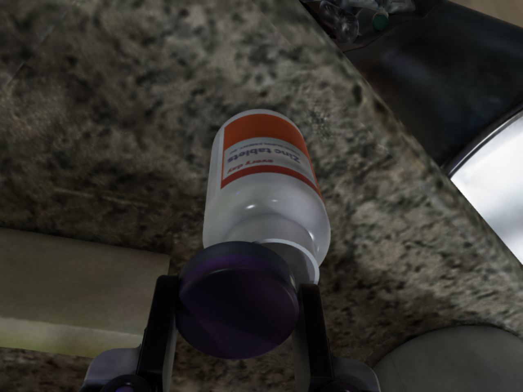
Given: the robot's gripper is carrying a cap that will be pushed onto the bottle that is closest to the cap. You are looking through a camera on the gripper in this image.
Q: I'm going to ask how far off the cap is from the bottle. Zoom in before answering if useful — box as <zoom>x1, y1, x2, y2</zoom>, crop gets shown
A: <zoom>80, 72, 400, 392</zoom>
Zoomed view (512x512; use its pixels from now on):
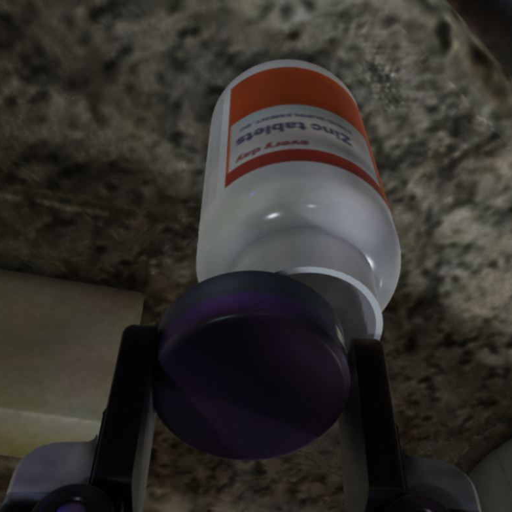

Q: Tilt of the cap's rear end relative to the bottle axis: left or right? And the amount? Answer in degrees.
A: 0°

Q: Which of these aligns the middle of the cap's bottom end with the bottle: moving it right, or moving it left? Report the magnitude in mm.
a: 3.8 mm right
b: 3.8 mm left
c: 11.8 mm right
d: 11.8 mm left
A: c

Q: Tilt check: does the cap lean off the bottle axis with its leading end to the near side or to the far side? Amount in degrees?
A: 3° to the far side

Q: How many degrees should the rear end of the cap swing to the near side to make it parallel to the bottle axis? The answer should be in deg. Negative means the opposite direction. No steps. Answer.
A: -3
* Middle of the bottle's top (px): (304, 329)
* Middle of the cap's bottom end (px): (250, 346)
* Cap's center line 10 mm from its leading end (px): (250, 379)
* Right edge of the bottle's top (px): (383, 325)
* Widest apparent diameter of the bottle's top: 157 px
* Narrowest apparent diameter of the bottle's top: 119 px
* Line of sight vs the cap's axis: 40°
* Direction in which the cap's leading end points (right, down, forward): [-0.05, -0.48, 0.88]
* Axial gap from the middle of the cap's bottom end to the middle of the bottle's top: 4.7 mm
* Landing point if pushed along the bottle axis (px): (250, 331)
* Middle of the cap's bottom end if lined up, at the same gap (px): (306, 344)
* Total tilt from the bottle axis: 3°
